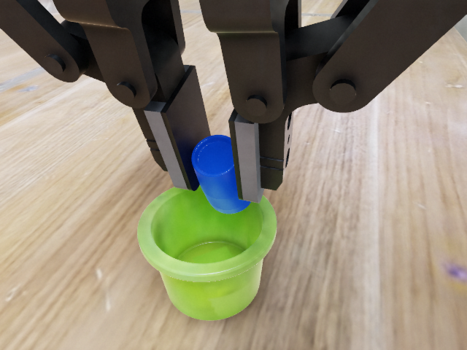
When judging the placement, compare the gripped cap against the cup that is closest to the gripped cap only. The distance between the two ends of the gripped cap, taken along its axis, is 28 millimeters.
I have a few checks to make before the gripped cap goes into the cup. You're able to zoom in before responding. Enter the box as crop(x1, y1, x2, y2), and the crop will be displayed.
crop(100, 60, 380, 340)
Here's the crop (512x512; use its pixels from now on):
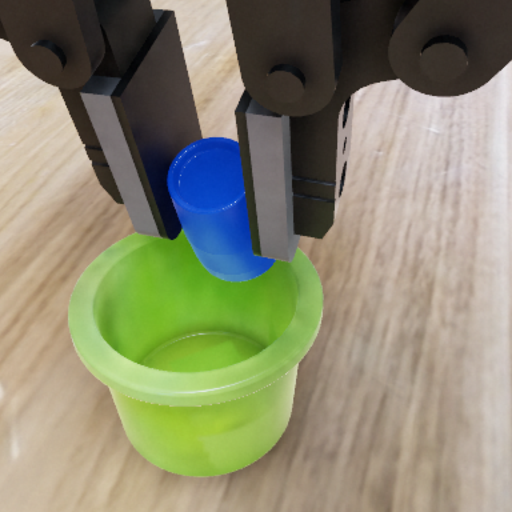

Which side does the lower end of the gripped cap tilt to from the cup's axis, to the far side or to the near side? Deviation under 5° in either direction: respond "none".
far side

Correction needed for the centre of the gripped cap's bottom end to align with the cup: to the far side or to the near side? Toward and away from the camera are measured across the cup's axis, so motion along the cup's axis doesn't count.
near side

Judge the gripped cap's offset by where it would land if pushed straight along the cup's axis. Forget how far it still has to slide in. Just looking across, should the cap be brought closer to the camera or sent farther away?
closer

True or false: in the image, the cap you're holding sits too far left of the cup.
False

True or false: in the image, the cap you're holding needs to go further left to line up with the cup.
True

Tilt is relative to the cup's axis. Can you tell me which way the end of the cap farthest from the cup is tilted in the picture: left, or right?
Left

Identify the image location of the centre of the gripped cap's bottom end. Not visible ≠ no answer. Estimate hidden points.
(239, 241)

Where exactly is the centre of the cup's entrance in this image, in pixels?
(196, 290)

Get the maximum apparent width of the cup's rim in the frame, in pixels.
206

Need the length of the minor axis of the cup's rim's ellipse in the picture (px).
140

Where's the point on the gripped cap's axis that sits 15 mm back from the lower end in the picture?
(225, 208)

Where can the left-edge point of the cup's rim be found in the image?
(93, 298)

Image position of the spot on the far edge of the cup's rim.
(194, 229)

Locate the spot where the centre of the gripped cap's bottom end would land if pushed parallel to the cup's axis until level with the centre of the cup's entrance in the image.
(240, 260)

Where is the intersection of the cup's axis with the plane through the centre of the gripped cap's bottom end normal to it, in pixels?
(194, 271)

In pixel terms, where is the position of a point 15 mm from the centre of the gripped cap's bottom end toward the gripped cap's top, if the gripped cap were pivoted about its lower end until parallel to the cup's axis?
(236, 182)
